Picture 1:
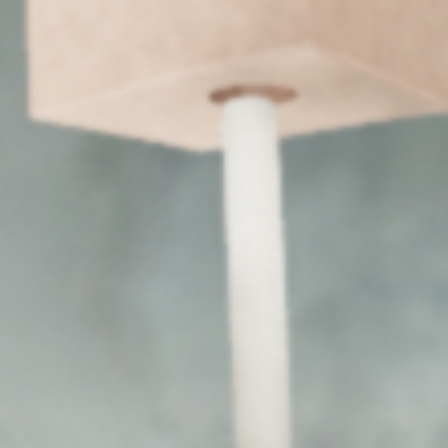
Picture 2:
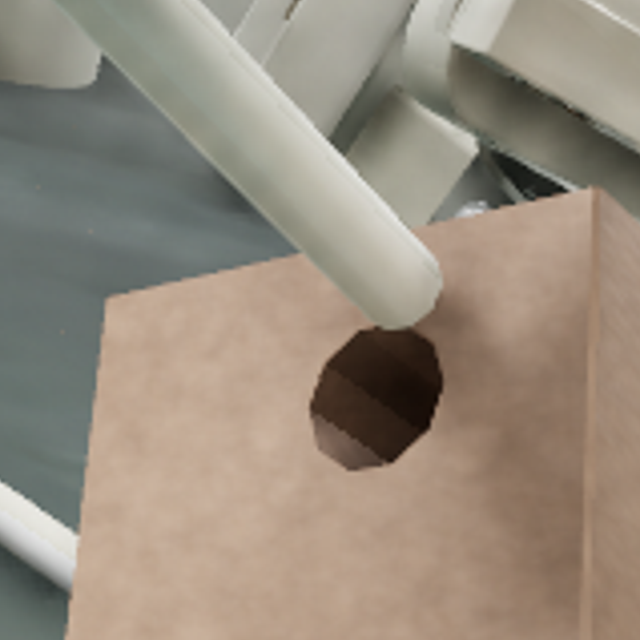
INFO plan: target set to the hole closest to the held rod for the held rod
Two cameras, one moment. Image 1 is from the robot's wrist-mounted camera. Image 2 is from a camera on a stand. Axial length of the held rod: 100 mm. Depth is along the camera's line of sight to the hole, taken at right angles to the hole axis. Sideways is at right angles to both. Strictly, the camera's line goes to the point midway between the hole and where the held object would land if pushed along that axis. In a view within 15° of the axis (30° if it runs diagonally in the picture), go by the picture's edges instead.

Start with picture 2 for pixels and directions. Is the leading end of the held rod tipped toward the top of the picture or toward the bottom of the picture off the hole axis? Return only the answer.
down
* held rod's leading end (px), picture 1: [248, 105]
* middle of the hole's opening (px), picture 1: [252, 96]
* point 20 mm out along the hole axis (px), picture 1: [259, 278]
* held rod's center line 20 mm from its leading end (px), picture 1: [257, 296]
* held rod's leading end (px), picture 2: [402, 290]
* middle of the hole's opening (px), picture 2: [375, 395]
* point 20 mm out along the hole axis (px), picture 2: [179, 257]
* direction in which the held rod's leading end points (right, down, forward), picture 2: [0.45, 0.46, 0.76]
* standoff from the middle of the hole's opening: 2.6 mm
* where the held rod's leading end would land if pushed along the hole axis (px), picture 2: [425, 308]
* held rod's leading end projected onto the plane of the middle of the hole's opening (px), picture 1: [247, 81]
